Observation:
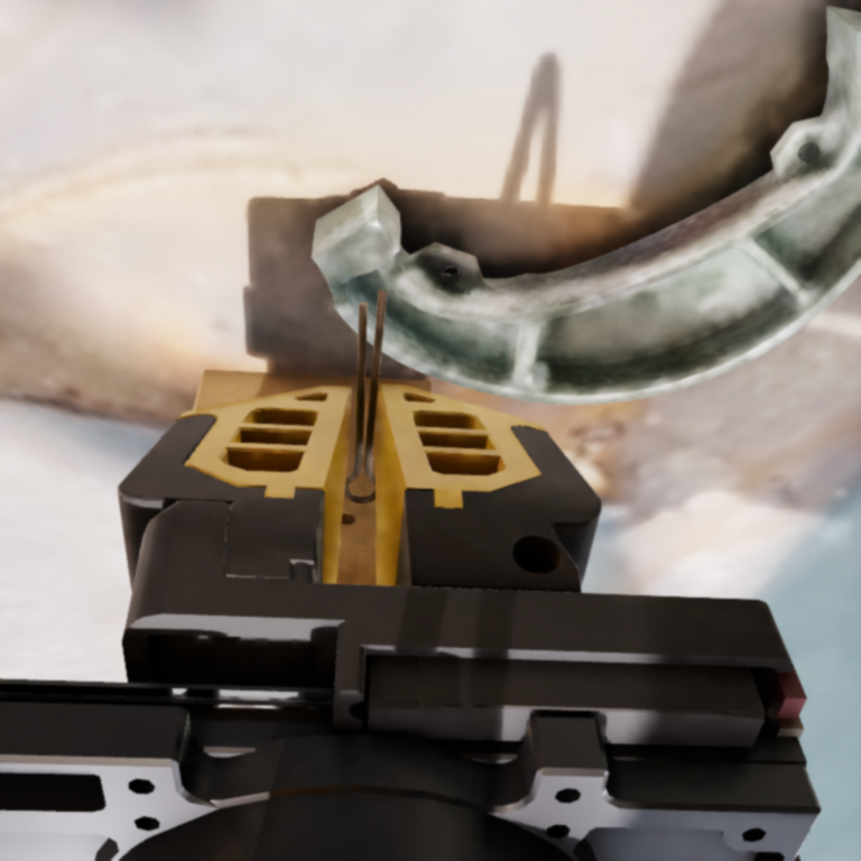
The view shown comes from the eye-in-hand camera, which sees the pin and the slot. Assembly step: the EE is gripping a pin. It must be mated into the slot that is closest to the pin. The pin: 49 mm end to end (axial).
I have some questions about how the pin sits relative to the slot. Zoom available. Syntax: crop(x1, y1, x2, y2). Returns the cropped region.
crop(260, 390, 430, 560)
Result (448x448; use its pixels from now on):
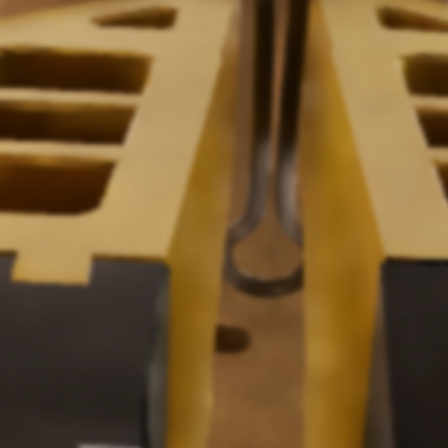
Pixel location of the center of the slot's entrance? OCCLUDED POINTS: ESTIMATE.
[187, 336]
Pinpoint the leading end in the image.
[265, 296]
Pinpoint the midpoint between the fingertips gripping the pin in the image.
[278, 70]
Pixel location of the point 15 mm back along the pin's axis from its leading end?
[273, 143]
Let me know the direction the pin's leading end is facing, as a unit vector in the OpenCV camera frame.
[-0.08, 0.79, 0.61]
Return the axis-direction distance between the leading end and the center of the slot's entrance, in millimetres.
4.6
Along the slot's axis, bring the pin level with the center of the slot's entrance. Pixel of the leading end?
[263, 338]
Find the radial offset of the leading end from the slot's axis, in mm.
5.9
